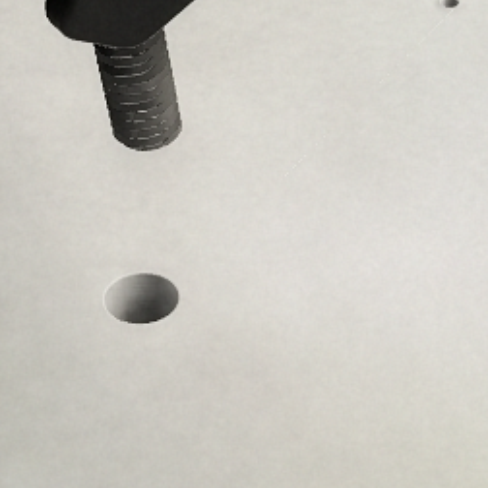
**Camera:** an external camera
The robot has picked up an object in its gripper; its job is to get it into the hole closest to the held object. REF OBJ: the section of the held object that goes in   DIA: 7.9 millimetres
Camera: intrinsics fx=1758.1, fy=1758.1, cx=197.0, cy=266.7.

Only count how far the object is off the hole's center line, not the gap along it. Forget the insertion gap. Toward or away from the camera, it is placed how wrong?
Too far away from the camera
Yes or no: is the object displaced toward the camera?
No
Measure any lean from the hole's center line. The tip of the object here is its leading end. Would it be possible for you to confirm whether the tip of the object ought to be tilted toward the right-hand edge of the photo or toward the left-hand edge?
It ought to be tilted toward the left-hand edge.
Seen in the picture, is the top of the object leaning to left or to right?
left
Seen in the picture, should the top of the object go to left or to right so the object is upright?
right
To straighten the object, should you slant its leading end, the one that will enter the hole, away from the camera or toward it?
toward
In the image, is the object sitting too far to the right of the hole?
Yes
